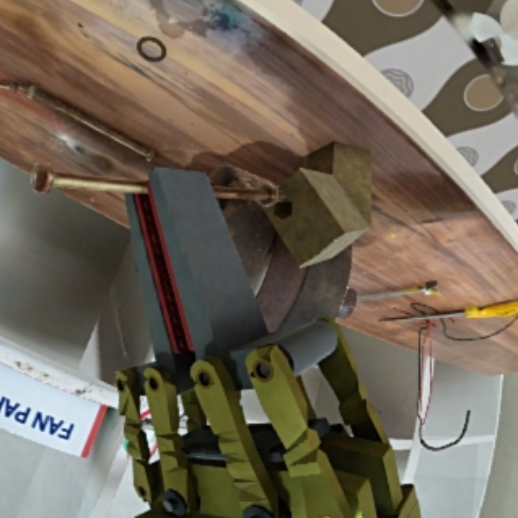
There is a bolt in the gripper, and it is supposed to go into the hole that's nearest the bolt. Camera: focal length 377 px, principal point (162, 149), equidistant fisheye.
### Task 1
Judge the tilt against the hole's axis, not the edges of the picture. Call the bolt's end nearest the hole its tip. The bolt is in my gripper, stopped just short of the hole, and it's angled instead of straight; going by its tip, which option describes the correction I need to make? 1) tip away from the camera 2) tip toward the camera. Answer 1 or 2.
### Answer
1
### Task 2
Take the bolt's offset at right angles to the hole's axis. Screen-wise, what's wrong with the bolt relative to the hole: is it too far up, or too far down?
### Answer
It's too far up on the screen.
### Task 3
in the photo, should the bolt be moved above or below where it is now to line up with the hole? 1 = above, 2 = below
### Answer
2
